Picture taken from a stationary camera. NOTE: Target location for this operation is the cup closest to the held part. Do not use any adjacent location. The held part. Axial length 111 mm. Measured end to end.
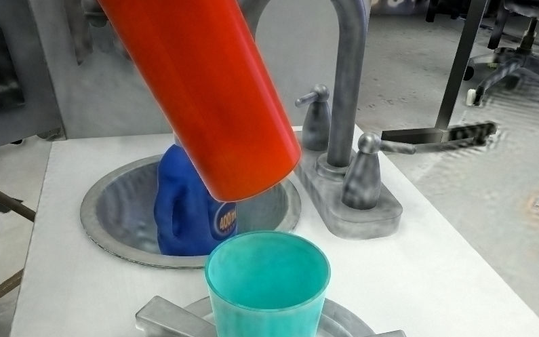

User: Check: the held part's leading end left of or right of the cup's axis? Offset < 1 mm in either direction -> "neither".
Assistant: Left

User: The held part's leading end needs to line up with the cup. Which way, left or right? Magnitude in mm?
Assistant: 5 mm right

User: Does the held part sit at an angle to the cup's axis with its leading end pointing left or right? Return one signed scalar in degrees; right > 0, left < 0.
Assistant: 27

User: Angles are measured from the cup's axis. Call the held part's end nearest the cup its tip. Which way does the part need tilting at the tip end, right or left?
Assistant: Left

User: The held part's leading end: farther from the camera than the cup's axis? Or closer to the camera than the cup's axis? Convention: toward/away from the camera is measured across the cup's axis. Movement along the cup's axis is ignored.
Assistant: Farther

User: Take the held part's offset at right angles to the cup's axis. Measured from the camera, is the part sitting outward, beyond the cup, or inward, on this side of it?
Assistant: Outward

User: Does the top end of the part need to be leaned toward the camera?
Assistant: Yes

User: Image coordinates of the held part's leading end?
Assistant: (256, 173)

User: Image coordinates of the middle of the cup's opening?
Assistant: (268, 266)

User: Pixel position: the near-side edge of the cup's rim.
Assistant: (268, 309)

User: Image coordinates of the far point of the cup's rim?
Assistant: (268, 231)

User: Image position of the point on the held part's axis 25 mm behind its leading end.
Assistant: (221, 108)

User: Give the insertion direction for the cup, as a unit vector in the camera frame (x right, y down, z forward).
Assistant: [-0.08, 0.76, 0.64]

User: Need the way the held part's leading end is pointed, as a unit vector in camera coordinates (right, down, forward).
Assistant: [0.39, 0.72, 0.57]

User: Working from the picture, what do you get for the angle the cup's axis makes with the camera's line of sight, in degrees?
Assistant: 50

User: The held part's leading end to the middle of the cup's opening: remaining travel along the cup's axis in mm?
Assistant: 35 mm

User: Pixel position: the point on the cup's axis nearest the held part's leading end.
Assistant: (271, 187)

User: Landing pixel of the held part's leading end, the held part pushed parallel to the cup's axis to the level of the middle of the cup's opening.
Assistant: (256, 251)

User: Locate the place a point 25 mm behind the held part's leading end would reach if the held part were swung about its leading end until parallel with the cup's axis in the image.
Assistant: (257, 103)

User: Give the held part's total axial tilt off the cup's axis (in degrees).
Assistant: 27
